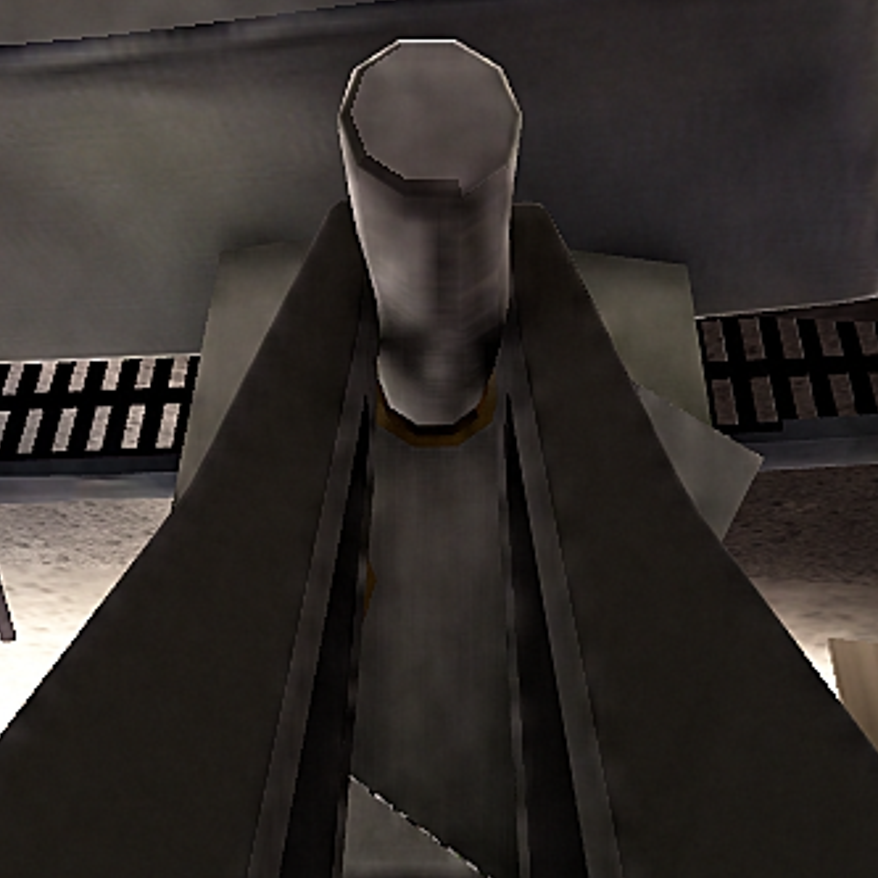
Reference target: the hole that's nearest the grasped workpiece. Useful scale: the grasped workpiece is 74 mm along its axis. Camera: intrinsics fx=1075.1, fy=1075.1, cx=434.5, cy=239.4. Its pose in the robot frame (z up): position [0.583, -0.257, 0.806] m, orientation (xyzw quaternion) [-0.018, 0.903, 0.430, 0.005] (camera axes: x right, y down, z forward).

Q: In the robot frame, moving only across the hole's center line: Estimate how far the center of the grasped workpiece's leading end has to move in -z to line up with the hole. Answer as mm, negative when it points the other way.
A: 1

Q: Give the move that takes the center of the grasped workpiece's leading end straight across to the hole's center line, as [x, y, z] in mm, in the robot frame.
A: [-0.1, -0.1, -0.5]

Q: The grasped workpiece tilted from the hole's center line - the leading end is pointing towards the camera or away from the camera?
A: Away

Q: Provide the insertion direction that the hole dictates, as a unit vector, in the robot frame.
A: [0.00, 0.98, -0.21]
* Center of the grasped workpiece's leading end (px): (432, 377)
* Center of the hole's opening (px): (432, 387)
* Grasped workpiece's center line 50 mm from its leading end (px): (440, 259)
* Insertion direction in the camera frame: [-0.02, 0.46, 0.89]

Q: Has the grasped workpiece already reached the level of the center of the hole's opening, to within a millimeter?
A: No
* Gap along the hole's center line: 5 mm
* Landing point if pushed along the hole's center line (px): (431, 391)
